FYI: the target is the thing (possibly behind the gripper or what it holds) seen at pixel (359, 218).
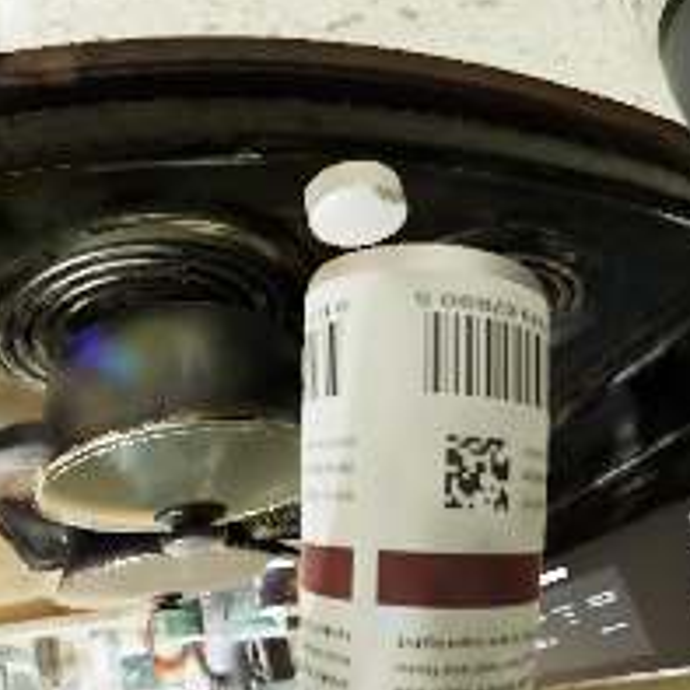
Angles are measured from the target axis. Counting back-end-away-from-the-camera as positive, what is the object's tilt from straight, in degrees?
15.2 degrees
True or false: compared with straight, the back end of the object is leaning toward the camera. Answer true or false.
false
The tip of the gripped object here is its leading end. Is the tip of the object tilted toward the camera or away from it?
toward
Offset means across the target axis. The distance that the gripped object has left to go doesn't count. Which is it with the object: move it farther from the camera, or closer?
Move it farther from the camera, 13.5 mm.
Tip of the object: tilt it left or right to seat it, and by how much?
Left by 14.3°
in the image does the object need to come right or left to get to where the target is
left
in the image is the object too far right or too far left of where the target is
too far right
